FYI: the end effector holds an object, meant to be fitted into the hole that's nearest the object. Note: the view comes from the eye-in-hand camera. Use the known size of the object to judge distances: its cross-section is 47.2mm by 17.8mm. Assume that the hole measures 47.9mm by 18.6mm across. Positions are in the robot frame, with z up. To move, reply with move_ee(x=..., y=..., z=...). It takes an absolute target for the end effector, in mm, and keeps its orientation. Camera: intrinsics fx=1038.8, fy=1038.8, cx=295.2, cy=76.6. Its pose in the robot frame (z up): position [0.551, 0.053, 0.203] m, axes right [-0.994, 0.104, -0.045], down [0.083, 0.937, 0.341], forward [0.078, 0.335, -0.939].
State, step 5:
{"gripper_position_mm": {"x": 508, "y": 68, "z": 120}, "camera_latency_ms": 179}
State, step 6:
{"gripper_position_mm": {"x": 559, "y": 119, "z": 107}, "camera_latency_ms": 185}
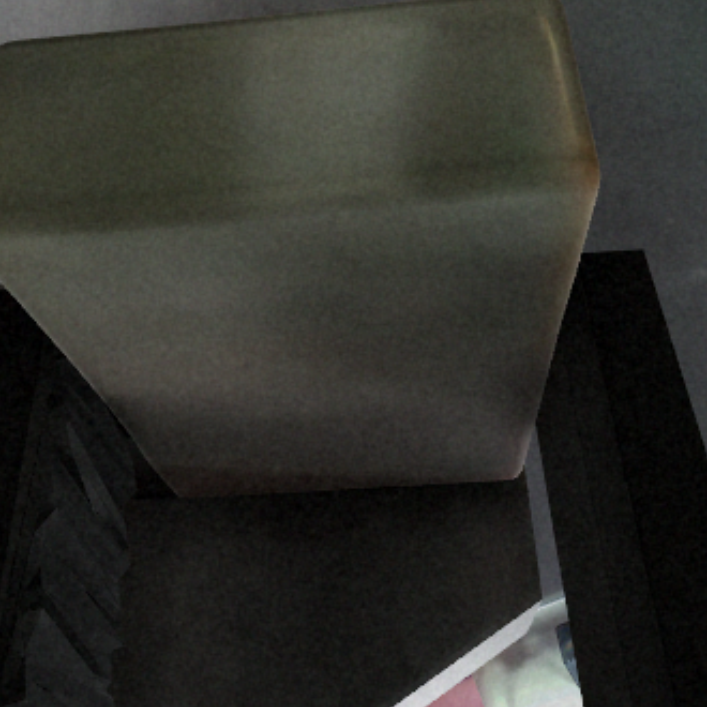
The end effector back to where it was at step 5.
move_ee(x=508, y=68, z=120)

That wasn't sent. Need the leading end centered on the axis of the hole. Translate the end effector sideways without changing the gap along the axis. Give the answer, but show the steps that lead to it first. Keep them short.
Now at {"x": 559, "y": 119, "z": 107}
Move by {"x": 15, "y": -1, "z": -1}
x: 559 + 15 = 574
y: 119 - 1 = 118
z: 107 - 1 = 106
So: move_ee(x=574, y=118, z=106)
